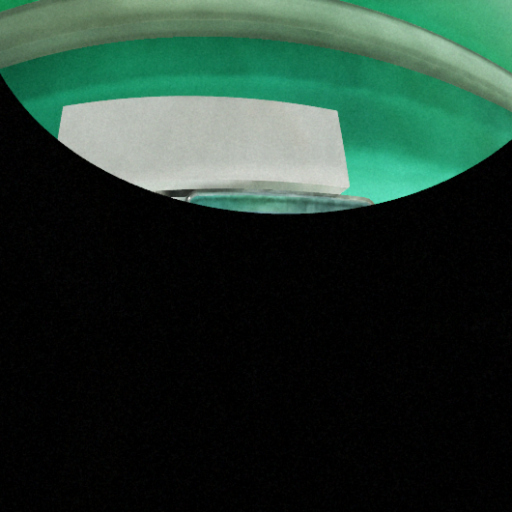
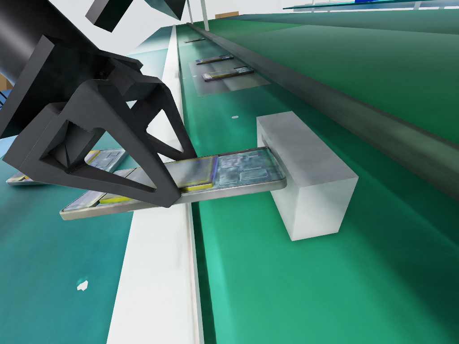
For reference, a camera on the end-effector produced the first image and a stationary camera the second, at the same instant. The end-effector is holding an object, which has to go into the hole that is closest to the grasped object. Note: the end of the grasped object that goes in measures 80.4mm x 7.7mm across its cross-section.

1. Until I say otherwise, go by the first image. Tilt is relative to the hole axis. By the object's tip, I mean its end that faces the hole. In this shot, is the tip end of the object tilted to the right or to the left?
It's tilted to the right.

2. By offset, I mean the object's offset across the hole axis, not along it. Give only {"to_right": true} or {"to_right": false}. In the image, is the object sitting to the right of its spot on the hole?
{"to_right": true}

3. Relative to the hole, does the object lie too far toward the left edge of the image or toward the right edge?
It lies too far toward the right edge.

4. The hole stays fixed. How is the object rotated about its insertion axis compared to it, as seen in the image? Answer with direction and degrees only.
counterclockwise 16.1 degrees

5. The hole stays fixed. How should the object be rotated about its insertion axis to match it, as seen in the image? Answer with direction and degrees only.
clockwise 16.1 degrees

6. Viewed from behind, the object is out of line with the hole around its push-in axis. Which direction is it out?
Counterclockwise

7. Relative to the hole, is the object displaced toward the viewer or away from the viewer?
Toward the viewer

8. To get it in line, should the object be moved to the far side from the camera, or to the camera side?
To the far side from the camera, 6.1 mm.

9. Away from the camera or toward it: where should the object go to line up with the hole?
Away from it
